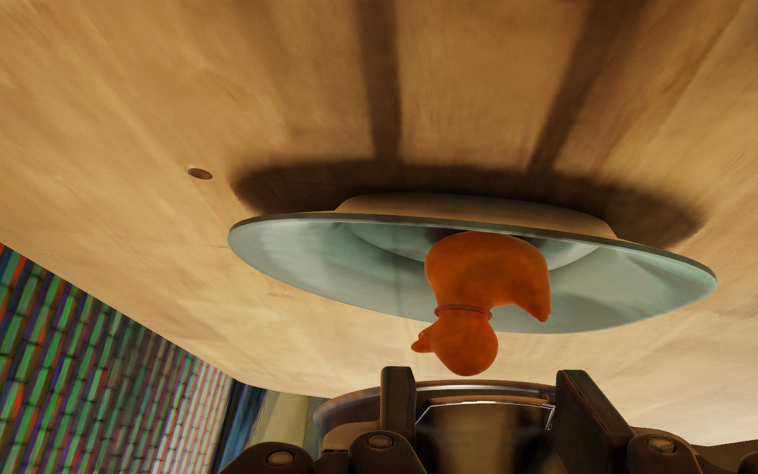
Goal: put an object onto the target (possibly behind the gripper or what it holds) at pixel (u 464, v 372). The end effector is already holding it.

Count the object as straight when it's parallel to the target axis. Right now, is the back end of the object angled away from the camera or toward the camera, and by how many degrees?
Toward the camera, 6.6 degrees

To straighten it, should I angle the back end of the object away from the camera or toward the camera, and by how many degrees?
Away from the camera, 6.6 degrees

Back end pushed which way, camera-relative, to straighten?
Away from the camera.

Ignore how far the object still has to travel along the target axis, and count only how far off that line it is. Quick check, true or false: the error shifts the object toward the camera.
True

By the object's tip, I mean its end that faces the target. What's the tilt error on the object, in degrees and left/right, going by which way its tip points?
7.6° left

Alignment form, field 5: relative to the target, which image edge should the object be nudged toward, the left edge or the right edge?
Right edge

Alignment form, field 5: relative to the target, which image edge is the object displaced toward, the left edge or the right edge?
Left edge
